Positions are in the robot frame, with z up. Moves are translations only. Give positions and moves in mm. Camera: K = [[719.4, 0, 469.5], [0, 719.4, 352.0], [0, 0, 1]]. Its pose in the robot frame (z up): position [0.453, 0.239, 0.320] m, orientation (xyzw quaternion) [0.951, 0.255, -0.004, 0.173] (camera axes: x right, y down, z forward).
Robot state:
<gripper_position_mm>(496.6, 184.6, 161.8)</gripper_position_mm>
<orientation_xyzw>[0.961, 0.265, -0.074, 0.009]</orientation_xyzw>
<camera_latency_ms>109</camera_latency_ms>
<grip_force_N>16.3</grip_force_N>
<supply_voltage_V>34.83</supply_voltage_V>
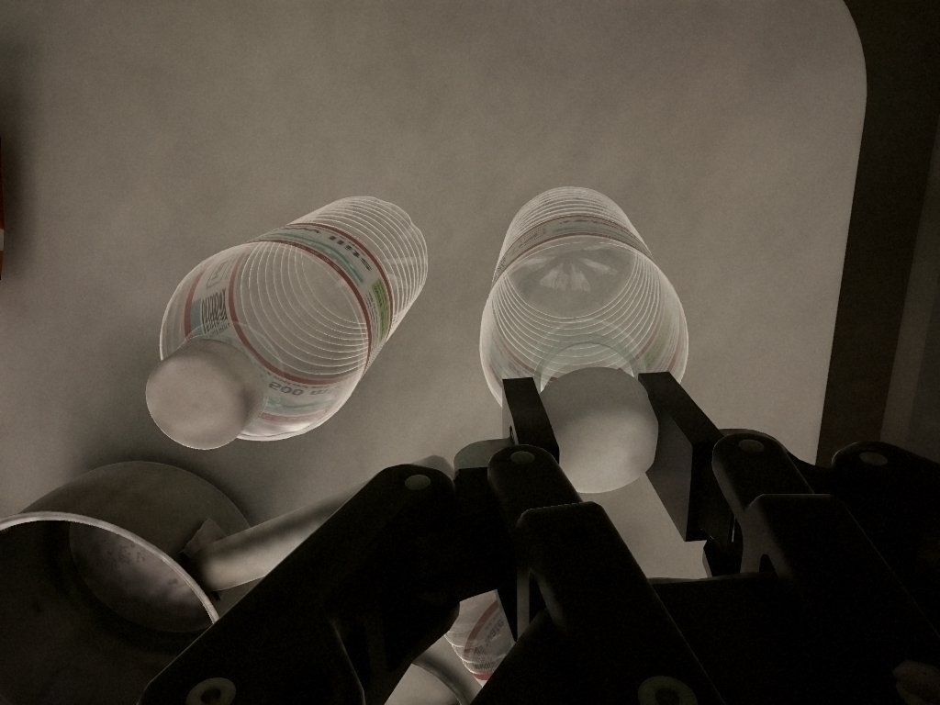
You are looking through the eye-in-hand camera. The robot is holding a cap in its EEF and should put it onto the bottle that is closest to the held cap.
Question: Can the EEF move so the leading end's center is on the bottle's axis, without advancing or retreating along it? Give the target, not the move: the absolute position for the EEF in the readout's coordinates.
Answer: (498.3, 183.3, 161.8)
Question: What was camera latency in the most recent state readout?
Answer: 109 ms
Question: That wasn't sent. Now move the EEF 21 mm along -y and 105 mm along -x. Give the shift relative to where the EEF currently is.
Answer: (-105.0, -21.0, 0.0)
